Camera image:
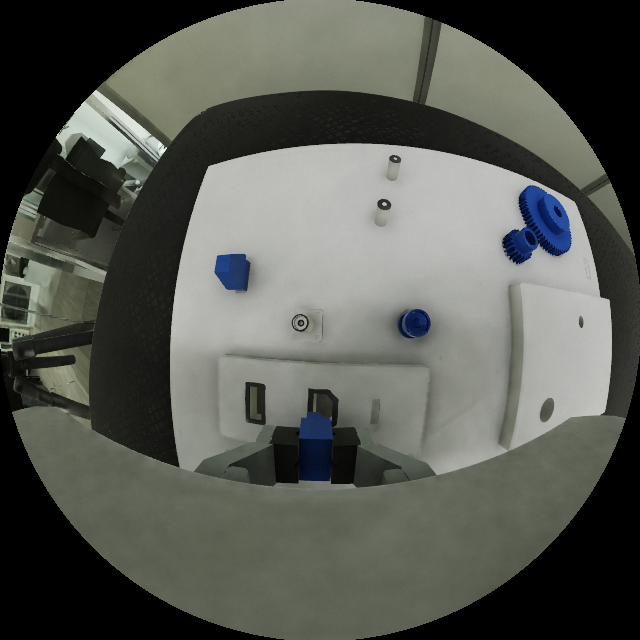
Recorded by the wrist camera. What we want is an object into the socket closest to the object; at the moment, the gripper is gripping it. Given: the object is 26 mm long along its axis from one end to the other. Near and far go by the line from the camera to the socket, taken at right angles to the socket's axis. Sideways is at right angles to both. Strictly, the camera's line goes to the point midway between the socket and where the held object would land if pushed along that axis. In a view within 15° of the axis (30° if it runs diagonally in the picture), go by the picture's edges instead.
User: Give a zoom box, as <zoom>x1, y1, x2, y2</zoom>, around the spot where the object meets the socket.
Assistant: <zoom>270, 360, 370, 460</zoom>
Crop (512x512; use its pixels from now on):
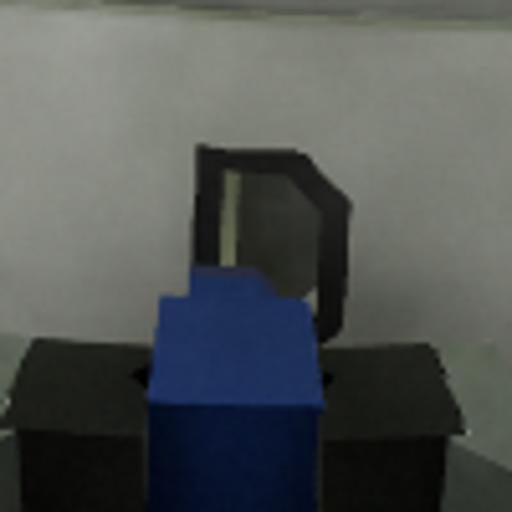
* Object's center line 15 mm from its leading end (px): (230, 436)
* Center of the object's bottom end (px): (230, 343)
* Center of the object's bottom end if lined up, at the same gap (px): (251, 301)
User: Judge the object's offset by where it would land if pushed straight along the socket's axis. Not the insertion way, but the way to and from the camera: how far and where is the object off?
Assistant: 5 mm too far from the camera
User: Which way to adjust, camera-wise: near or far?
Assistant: Near.
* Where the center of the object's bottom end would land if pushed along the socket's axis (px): (249, 301)
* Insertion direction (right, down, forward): [0.14, 0.10, 0.99]
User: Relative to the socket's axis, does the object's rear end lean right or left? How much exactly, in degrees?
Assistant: Right, 11 degrees
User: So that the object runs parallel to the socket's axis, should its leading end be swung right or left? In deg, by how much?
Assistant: Right, 11 degrees
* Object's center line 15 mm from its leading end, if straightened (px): (200, 410)
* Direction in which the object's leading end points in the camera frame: [-0.02, -0.05, 1.00]
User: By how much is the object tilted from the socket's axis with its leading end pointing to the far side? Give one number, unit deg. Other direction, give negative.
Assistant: -5
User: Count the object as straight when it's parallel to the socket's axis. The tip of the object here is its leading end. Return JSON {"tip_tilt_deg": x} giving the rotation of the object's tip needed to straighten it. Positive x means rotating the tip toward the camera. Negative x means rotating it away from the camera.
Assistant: {"tip_tilt_deg": -5}
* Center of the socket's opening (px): (268, 261)
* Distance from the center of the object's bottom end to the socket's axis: 0.5 cm
